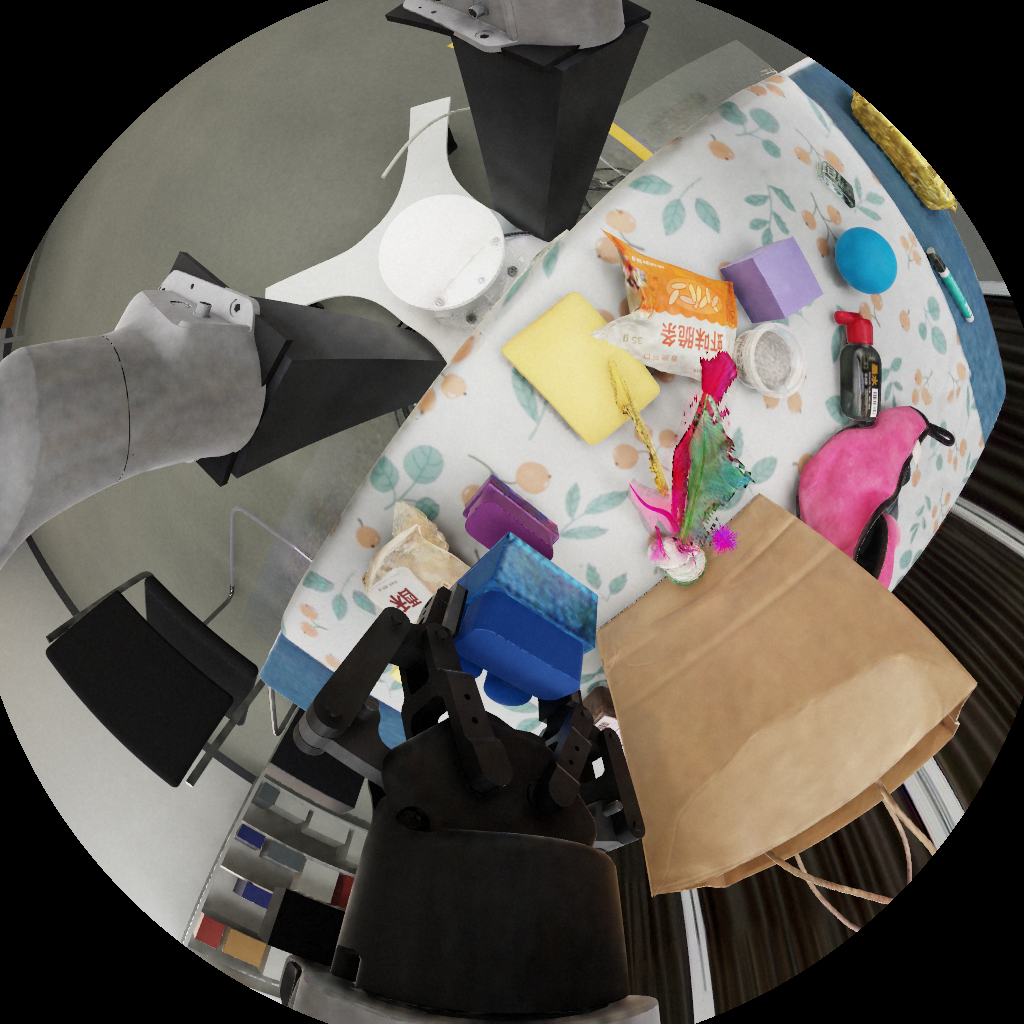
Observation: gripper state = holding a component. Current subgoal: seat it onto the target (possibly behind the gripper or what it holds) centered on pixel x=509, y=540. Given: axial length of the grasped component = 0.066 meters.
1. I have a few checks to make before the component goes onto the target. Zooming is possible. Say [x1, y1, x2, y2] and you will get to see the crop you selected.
[350, 490, 710, 850]
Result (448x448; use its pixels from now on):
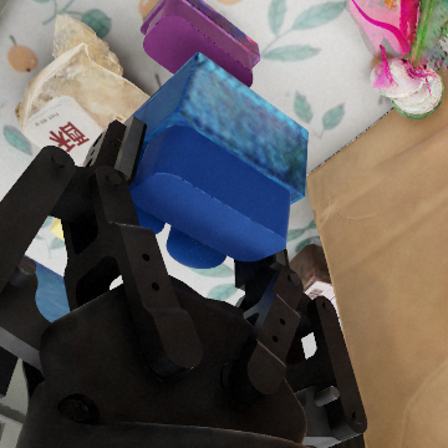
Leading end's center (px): (212, 128)
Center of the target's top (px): (198, 63)
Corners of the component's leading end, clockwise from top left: (122, 123), (198, 50), (310, 131), (222, 187)
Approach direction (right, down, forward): [0.04, -0.37, 0.93]
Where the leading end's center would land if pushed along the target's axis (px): (213, 91)
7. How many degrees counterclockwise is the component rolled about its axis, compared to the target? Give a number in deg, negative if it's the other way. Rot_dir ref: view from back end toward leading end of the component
1
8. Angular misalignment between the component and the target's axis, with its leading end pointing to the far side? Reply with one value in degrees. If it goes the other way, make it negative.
-12
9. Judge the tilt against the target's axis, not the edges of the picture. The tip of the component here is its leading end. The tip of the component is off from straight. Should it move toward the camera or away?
away
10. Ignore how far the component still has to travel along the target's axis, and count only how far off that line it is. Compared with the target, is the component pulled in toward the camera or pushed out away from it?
Pushed out
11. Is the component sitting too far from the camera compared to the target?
Yes
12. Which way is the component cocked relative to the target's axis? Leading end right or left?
Right
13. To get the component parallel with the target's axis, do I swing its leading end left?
Yes
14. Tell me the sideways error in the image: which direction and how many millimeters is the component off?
Right, 8.6 mm
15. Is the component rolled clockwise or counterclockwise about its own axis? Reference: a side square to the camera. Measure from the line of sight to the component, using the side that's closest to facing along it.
Clockwise
